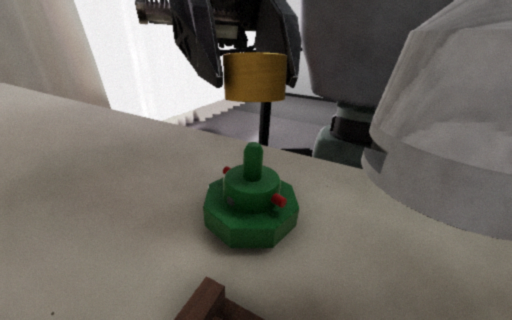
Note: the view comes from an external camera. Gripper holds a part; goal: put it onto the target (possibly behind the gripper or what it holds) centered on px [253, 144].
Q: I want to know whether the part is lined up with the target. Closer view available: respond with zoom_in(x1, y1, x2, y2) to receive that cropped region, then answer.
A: zoom_in(190, 40, 320, 170)
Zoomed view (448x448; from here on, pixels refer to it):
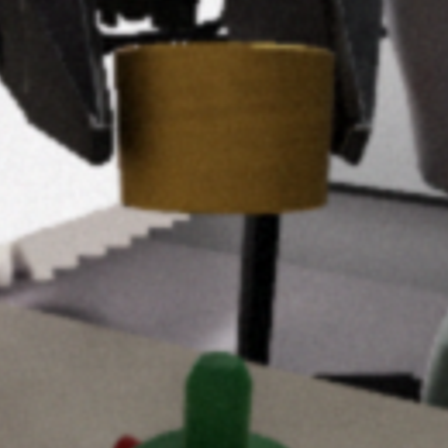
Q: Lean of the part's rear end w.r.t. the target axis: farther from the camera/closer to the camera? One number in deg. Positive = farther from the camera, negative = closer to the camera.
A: 7
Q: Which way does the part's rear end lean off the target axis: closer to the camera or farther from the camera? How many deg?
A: 7 deg farther
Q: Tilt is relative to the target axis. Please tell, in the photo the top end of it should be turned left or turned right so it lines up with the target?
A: right
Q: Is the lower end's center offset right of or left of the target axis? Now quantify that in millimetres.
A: 0 mm
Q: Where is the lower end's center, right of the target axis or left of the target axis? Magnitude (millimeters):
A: 0 mm
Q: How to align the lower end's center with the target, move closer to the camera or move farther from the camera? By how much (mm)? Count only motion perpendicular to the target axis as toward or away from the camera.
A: 7 mm closer
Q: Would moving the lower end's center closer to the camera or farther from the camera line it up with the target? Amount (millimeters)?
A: 7 mm closer
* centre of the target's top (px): (219, 359)
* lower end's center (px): (223, 202)
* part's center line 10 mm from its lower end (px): (223, 117)
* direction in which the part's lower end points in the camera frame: [-0.01, 0.93, 0.36]
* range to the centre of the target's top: 9.7 cm
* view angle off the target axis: 66 deg
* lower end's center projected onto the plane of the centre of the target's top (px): (217, 337)
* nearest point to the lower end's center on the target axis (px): (226, 217)
